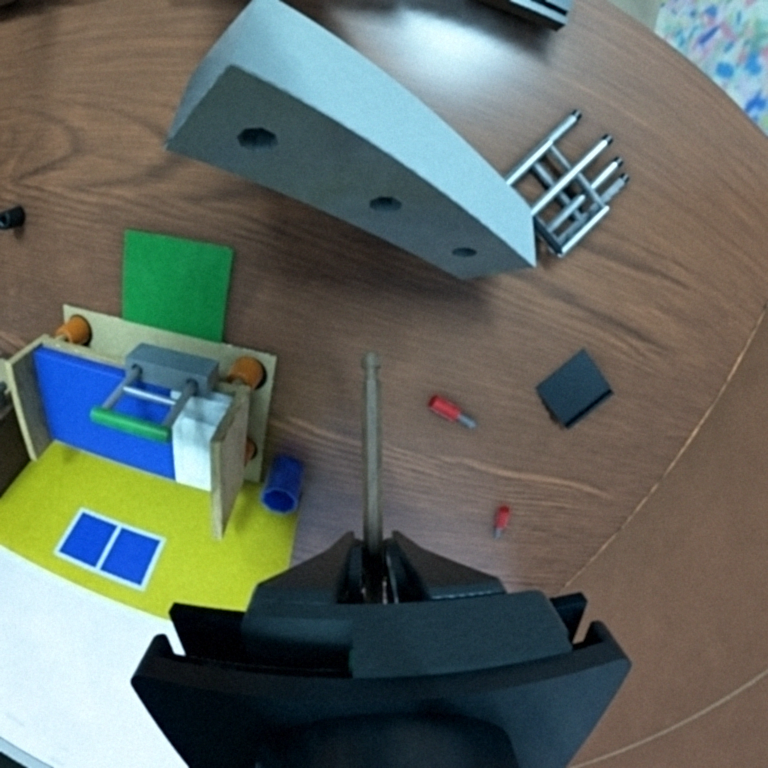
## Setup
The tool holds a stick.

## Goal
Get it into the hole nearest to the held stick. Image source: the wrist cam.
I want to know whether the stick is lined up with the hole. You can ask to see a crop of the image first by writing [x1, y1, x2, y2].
[210, 140, 530, 460]
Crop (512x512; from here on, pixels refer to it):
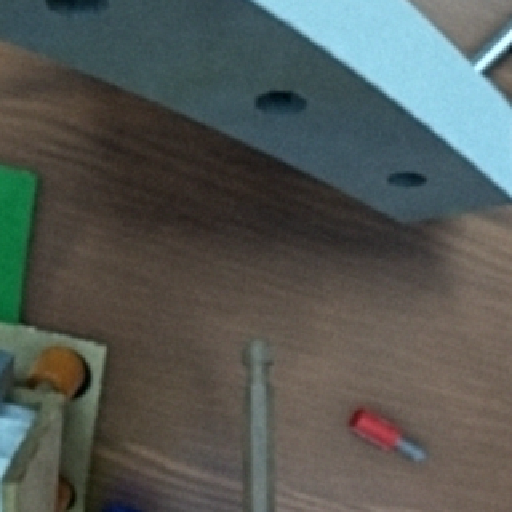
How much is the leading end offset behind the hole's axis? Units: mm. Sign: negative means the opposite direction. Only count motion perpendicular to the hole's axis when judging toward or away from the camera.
0
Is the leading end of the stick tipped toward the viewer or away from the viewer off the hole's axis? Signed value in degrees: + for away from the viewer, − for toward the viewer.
-1
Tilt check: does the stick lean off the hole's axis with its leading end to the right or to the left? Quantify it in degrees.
Left, 3°
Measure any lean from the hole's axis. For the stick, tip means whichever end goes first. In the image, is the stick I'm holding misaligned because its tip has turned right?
No
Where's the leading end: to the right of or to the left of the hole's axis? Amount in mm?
Left, 3 mm
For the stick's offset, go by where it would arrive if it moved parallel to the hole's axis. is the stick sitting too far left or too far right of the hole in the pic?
too far left
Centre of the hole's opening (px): (280, 103)
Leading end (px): (257, 340)
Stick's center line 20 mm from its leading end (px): (258, 420)
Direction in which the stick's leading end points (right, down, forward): [-0.01, -1.00, 0.05]
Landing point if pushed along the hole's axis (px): (270, 103)
